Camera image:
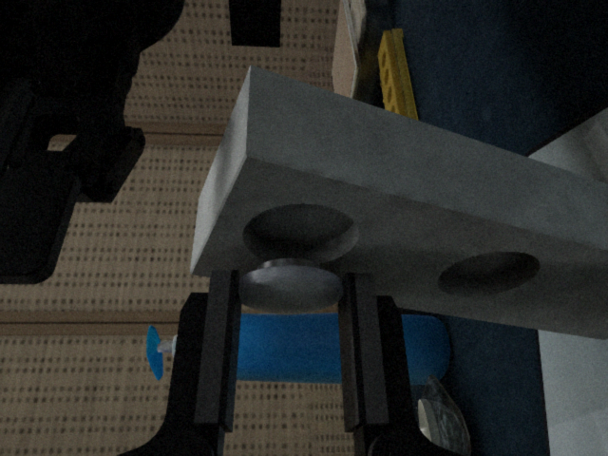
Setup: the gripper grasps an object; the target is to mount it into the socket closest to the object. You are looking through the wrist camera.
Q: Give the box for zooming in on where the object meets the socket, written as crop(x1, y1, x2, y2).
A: crop(190, 130, 430, 370)
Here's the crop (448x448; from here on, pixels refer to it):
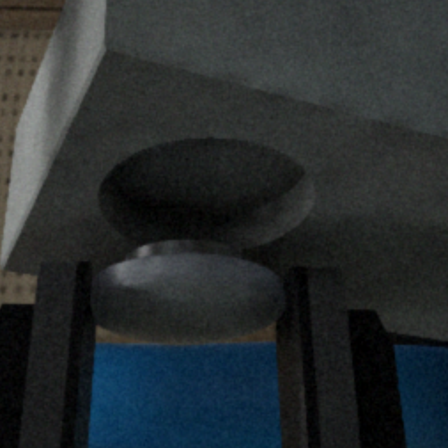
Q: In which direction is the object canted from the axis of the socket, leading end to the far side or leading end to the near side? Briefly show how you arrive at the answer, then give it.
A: If it were straight, the object would be seen about 62° from end-on
It's seen about 68° from end-on
Its rear end leans 68 - 62 = 6° to the far side, so its leading end points to the near side
Answer: near side
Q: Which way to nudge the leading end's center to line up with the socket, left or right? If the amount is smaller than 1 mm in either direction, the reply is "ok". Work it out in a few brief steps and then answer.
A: Leading end at [185, 264], socket at [206, 202]
Gap along the axis ≈ 2.7 mm
Pushed straight in, it lands at [185, 249]
Its miss has a component of 22.1 px left
Scale that way ≈ 6.74 px/mm
Offset = 22.1 / 6.74 = 3.3 mm
Answer: right
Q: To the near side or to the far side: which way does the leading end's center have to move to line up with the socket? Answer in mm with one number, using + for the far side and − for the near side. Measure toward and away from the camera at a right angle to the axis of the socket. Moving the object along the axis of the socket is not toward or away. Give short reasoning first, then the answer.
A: Leading end at [185, 264], socket at [206, 202]
Gap along the axis ≈ 2.7 mm
Pushed straight in, it lands at [185, 249]
Its miss has a component of 46.5 px to the far side
Scale that way ≈ 3.43 px/mm
Offset = 46.5 / 3.43 = 13.6 mm
Answer: -13.6
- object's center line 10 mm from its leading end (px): [185, 327]
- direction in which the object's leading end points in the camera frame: [-0.02, -0.89, 0.46]
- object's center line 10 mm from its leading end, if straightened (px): [186, 325]
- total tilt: 6°
